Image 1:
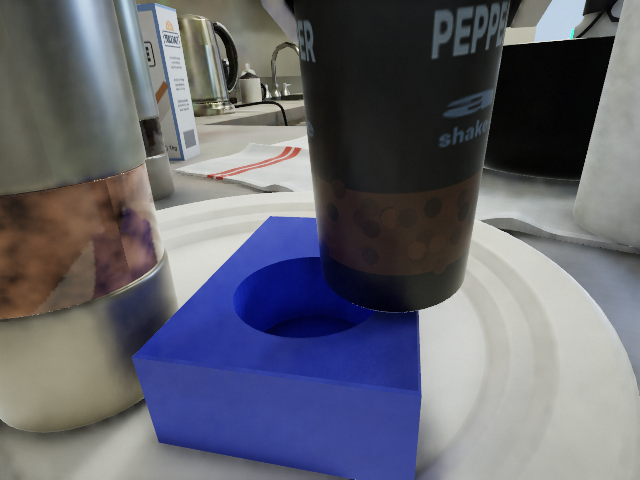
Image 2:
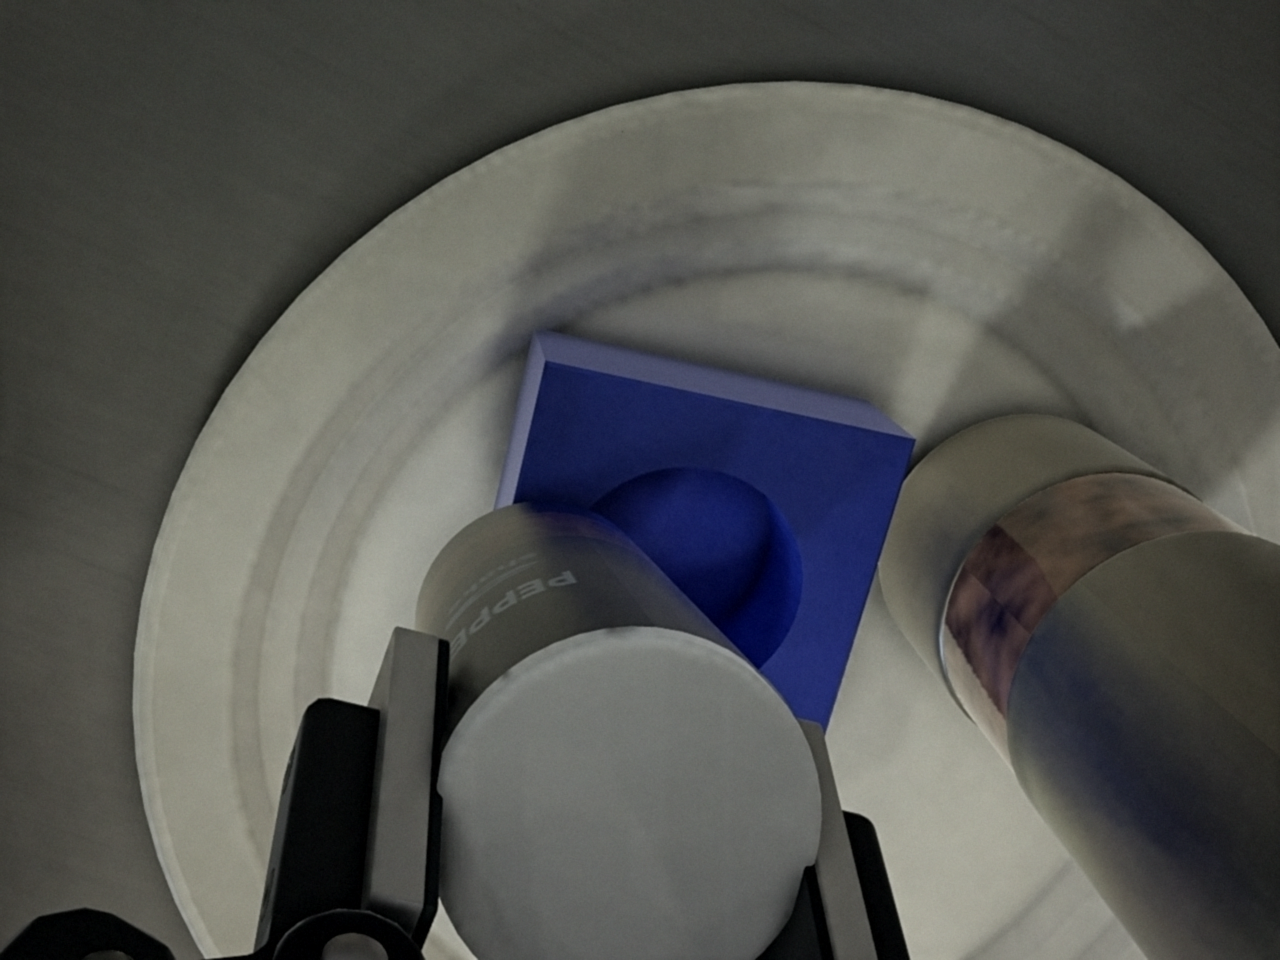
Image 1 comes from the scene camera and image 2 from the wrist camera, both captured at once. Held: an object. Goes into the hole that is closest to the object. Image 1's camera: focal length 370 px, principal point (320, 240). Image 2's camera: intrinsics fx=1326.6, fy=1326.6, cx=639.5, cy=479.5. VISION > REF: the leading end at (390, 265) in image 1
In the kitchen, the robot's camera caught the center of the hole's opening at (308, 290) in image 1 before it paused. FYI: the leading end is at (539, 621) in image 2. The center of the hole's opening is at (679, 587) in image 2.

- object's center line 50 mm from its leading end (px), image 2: (581, 716)
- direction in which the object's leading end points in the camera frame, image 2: [-0.18, -0.13, 0.97]
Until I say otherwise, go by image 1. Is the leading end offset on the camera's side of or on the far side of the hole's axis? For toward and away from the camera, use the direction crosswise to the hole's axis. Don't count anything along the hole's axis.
far side
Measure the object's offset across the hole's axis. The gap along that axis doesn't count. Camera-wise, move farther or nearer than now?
Nearer
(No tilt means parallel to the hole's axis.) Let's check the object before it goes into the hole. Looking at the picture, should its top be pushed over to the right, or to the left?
Right
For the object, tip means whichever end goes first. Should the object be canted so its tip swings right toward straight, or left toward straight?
Left
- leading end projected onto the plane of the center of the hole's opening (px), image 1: (390, 281)
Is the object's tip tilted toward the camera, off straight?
No.
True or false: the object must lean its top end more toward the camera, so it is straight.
False
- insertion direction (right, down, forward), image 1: [0.05, 0.91, 0.40]
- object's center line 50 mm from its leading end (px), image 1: (395, 77)
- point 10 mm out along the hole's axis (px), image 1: (306, 258)
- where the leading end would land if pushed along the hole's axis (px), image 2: (537, 608)
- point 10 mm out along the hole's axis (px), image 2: (690, 610)
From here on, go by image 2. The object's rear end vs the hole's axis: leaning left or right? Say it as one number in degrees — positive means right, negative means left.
5
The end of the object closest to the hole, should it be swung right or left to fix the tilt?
It should be swung right.
